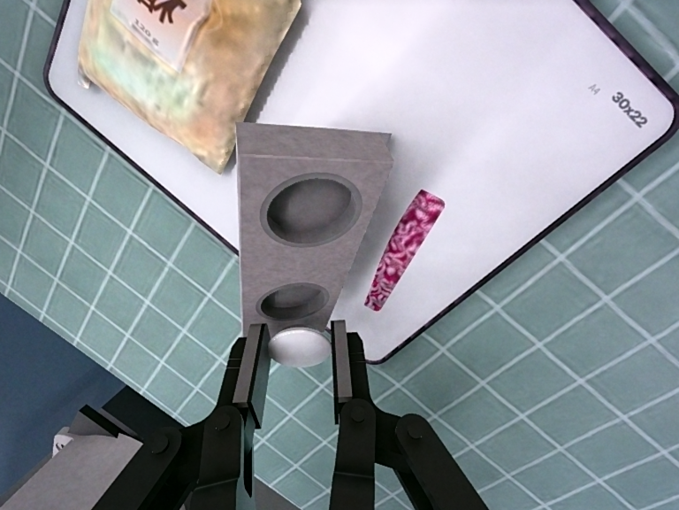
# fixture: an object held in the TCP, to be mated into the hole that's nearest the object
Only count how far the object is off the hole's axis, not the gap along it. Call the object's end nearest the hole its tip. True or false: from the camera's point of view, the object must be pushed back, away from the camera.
False

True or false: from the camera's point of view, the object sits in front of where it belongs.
False

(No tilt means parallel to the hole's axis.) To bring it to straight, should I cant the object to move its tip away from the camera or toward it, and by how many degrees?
Tip toward the camera, 12°

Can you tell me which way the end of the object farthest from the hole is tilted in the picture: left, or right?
Left

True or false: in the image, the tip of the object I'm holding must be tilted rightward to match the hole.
False
